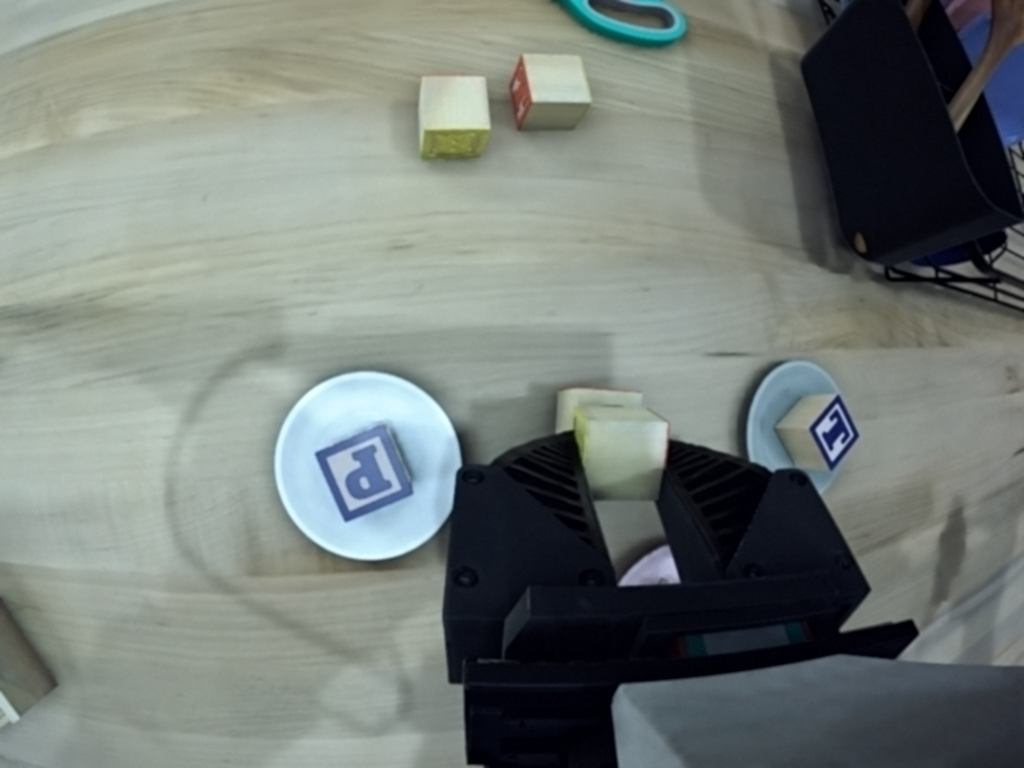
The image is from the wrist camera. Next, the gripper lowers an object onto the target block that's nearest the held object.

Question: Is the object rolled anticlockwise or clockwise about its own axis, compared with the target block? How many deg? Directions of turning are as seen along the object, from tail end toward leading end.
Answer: 2° anticlockwise

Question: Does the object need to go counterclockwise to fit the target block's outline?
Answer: No

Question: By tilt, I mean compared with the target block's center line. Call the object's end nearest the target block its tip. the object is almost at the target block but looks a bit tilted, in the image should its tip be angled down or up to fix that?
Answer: its tip should be angled down.

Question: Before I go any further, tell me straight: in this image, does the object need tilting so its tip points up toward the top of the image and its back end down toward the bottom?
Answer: No

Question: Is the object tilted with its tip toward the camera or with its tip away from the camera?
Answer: It's tilted 9° with its tip away from the camera.

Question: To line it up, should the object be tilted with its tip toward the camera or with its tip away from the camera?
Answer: Tilt it 9° with its tip toward the camera.

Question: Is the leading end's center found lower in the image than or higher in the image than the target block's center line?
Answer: Lower

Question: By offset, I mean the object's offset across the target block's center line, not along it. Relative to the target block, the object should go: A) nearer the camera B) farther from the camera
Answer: B

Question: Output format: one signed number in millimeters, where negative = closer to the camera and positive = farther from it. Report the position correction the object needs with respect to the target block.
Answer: 2.4

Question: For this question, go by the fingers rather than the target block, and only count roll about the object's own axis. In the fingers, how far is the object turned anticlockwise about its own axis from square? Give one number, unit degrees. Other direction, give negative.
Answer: 0
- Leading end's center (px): x=608, y=442
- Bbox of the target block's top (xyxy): [574, 386, 642, 462]
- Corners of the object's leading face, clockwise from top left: x=573, y=405, x=647, y=407, x=640, y=476, x=568, y=475
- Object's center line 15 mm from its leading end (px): x=616, y=451
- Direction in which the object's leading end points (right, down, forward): [-0.03, -0.14, 0.99]
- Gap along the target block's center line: 6.4 mm
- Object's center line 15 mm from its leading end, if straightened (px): x=623, y=444
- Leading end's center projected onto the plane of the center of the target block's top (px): x=602, y=441
